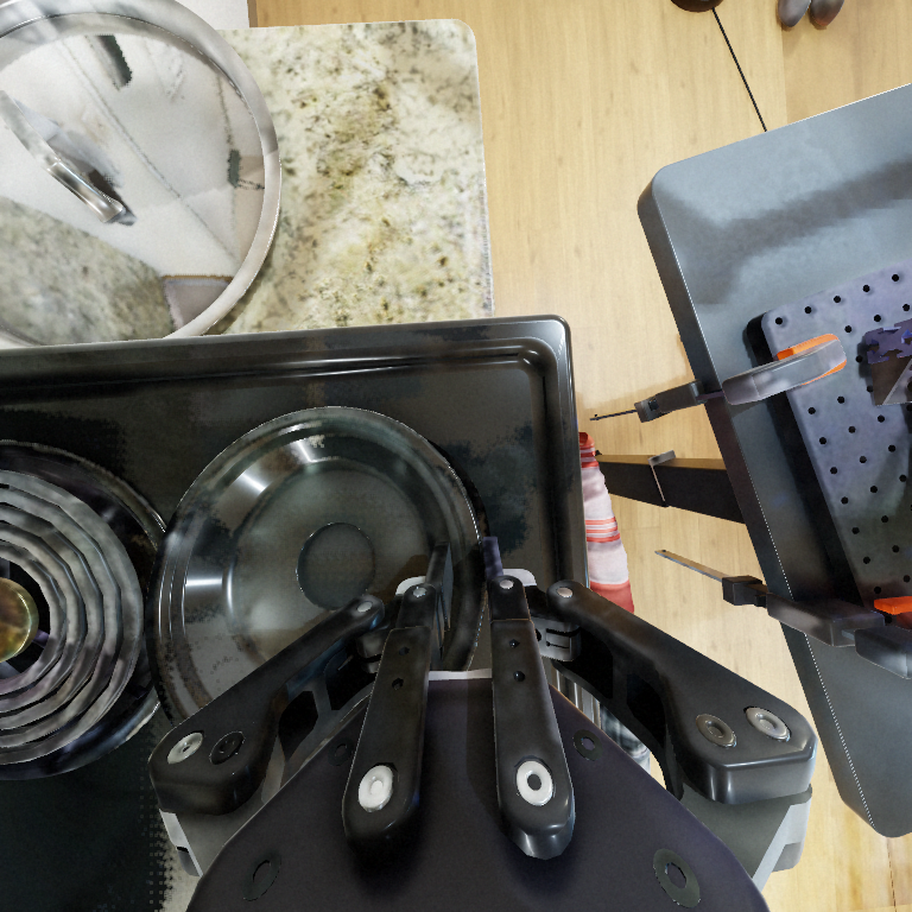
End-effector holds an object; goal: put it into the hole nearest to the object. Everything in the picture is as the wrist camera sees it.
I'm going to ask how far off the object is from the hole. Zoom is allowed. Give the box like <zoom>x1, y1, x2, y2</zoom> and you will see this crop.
<zoom>80, 310, 570, 800</zoom>
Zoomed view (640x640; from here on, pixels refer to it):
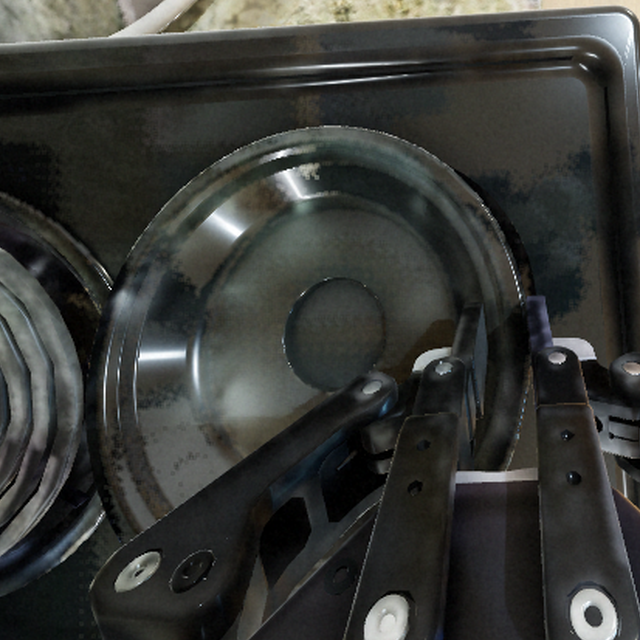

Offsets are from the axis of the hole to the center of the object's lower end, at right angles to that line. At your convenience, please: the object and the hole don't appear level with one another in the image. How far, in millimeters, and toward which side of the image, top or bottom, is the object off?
Toward the bottom, 5.9 mm

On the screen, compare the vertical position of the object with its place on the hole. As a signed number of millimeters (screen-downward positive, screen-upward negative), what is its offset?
+5.9 mm

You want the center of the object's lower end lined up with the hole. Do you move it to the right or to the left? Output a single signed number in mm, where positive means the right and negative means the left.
13.9

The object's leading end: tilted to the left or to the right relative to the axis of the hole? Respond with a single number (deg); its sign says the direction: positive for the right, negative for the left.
6.5

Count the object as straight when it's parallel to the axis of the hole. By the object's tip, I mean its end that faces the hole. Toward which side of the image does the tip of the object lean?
Right

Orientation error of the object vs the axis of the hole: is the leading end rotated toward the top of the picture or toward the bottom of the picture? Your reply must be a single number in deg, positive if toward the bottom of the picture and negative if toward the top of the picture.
17.4

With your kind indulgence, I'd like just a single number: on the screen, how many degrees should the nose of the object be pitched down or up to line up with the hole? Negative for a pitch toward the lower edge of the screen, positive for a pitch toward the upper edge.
+17.4°
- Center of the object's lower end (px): (339, 331)
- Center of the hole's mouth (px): (377, 307)
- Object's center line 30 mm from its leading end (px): (305, 335)
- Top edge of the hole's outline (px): (377, 148)
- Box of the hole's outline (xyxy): [216, 148, 535, 465]
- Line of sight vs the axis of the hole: 22.4°
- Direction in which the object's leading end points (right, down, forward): [0.09, 0.29, 0.95]
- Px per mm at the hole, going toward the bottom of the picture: 1.9
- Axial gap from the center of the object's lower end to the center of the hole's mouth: 17.5 mm
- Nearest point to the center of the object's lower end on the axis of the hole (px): (367, 319)
